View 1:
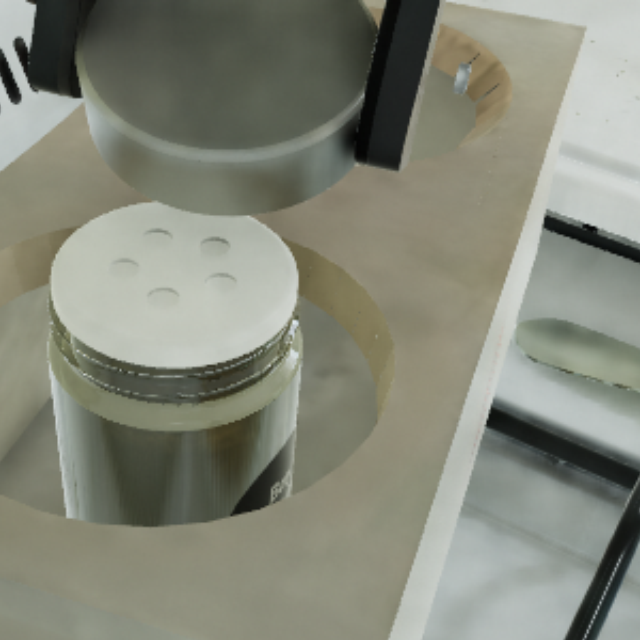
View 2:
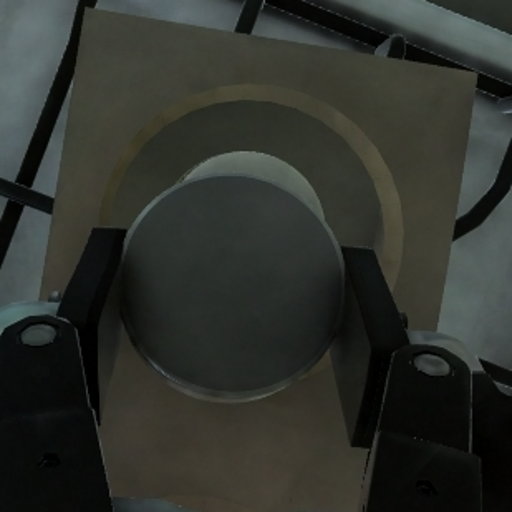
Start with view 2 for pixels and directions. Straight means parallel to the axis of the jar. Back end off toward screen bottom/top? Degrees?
Toward screen top, 17°
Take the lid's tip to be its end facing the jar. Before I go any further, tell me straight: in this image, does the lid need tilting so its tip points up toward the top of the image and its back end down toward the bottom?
Yes
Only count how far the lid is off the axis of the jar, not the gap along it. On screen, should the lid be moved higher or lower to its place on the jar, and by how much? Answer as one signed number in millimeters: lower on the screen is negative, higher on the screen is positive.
+13 mm
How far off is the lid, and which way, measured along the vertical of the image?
13 mm toward the bottom
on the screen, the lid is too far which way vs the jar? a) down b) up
a
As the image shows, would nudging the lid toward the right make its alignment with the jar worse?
No
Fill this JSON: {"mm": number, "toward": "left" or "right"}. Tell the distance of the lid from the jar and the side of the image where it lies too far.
{"mm": 6, "toward": "left"}
